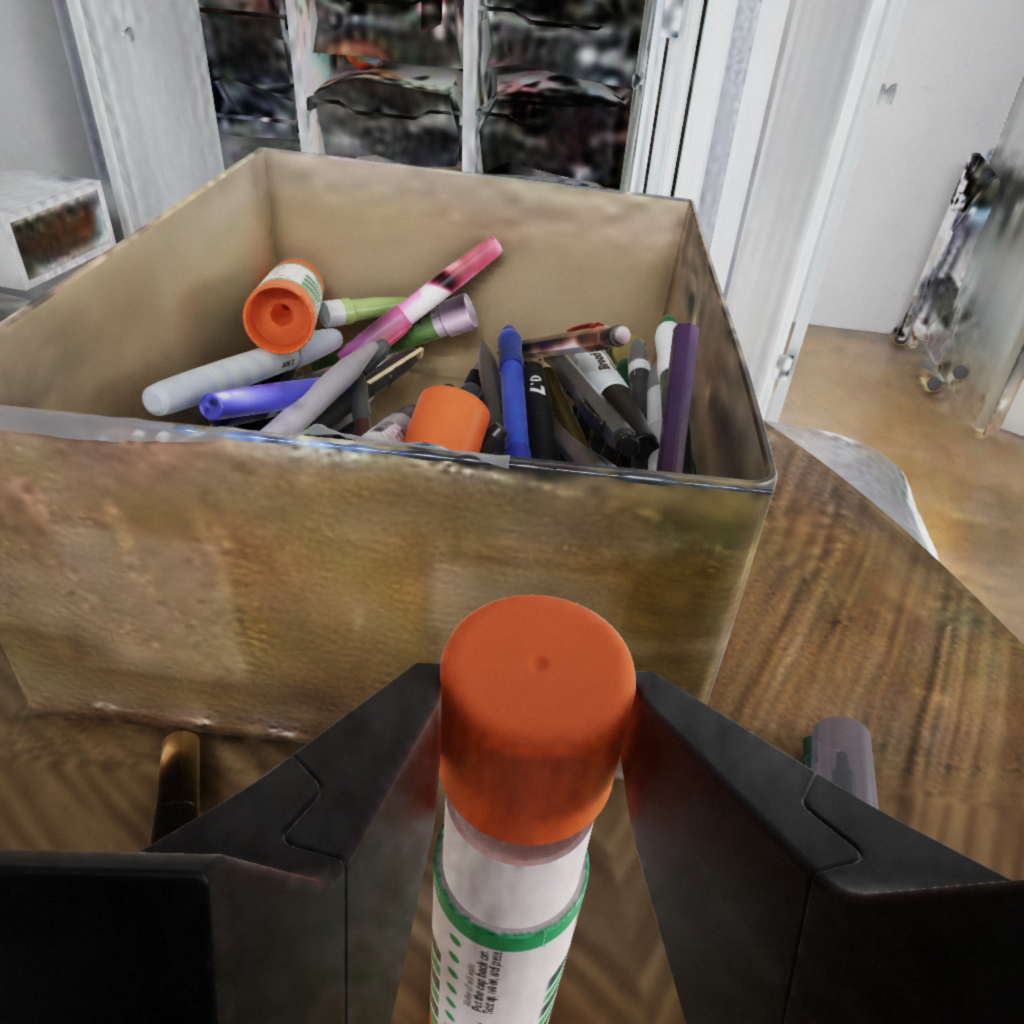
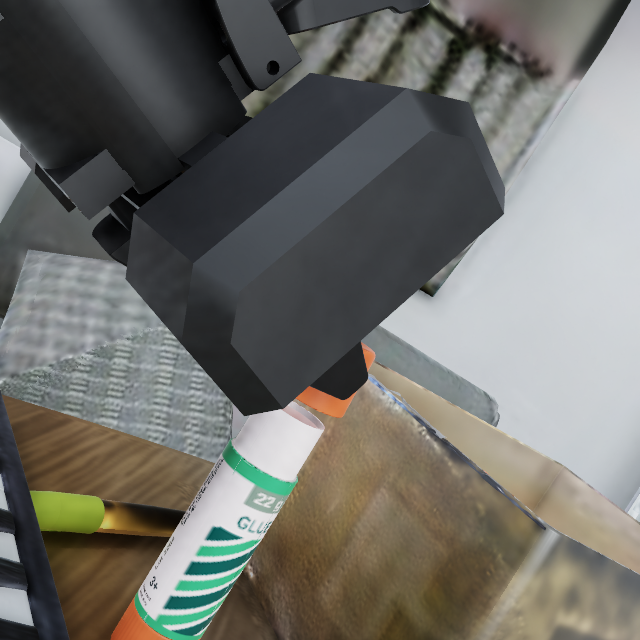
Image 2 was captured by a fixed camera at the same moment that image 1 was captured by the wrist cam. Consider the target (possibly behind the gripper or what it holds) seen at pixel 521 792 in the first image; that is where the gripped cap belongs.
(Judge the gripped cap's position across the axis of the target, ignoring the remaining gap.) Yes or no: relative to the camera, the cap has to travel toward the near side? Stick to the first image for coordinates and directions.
Yes
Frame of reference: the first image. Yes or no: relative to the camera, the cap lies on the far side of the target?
Yes
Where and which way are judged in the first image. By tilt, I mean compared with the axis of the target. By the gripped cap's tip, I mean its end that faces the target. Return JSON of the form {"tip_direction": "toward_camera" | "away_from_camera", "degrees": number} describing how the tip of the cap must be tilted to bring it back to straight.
{"tip_direction": "toward_camera", "degrees": 2}
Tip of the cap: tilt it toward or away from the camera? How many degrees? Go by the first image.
Toward, 2°
